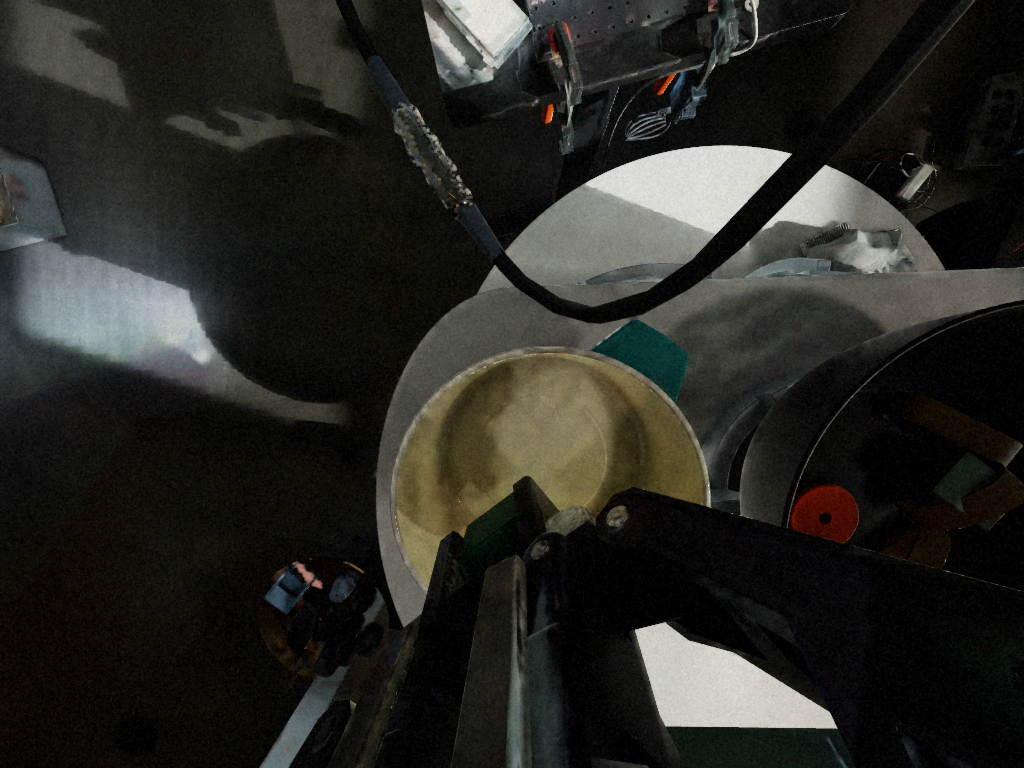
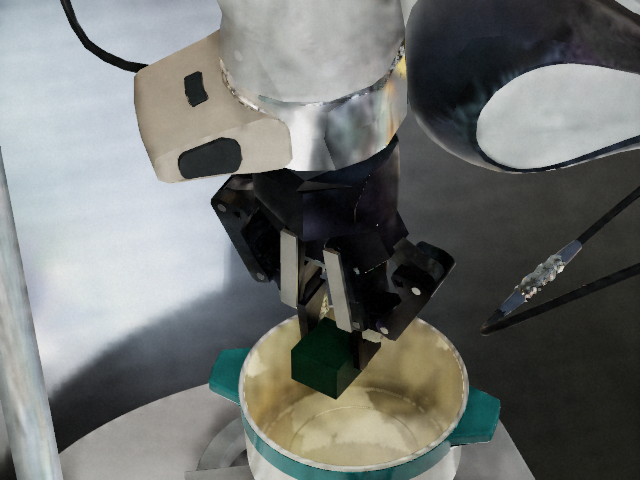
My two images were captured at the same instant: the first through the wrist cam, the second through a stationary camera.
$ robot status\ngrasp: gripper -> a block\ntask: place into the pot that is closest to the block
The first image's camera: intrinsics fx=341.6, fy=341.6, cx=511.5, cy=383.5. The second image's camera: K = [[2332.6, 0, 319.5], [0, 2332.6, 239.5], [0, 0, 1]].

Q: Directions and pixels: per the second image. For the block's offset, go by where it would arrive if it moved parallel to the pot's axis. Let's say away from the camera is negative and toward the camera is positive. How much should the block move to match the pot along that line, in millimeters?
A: +6.1 mm

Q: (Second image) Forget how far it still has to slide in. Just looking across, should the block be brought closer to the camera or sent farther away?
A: closer

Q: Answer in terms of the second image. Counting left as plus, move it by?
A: -13.0 mm

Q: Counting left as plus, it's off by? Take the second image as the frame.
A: 13.0 mm

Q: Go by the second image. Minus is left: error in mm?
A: -13.0 mm
